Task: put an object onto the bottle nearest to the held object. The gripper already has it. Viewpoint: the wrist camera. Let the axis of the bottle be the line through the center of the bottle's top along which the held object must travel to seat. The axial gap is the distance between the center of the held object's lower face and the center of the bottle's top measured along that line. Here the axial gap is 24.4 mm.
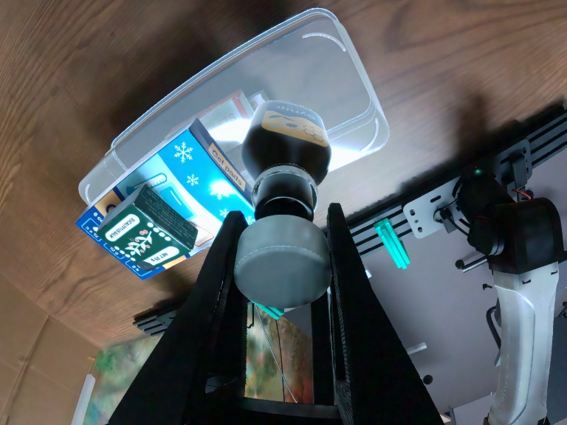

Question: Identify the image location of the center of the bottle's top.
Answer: (284, 217)
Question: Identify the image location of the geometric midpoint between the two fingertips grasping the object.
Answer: (285, 214)
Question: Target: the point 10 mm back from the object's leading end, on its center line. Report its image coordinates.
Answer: (282, 272)
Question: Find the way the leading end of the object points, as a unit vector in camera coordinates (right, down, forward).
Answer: [0.01, -0.59, 0.80]
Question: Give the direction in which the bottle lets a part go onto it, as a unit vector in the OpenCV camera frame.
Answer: [0.03, -0.61, 0.79]
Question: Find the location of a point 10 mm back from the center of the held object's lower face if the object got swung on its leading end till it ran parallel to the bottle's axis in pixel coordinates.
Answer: (282, 273)
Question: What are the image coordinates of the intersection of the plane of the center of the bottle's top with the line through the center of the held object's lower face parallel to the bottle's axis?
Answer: (284, 207)
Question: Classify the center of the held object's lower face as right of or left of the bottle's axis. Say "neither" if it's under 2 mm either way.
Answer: neither
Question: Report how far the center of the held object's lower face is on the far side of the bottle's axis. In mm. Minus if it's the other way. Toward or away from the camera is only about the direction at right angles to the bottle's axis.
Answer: -5.2
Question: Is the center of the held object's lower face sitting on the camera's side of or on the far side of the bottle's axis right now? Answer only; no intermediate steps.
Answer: Camera's side
